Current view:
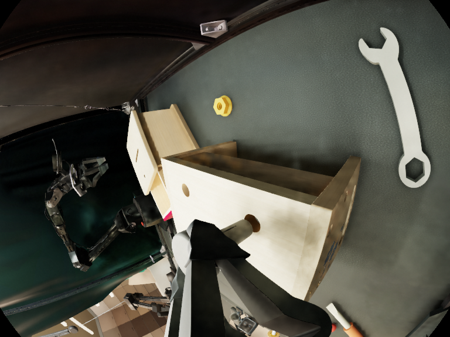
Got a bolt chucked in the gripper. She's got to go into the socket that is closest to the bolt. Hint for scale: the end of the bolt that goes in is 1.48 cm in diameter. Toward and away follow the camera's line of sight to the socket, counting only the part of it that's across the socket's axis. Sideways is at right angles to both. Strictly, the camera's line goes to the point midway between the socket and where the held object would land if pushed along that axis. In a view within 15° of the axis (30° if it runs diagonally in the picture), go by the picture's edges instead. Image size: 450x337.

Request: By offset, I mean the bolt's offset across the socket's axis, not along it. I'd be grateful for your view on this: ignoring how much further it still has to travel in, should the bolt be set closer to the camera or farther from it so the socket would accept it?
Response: closer

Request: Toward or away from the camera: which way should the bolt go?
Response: Toward the camera

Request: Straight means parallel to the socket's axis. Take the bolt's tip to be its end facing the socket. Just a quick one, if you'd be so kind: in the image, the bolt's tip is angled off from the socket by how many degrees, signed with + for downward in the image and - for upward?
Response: +3°

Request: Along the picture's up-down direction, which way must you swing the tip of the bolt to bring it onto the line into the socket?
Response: Upward

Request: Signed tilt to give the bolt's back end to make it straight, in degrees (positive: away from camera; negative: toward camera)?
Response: +10°
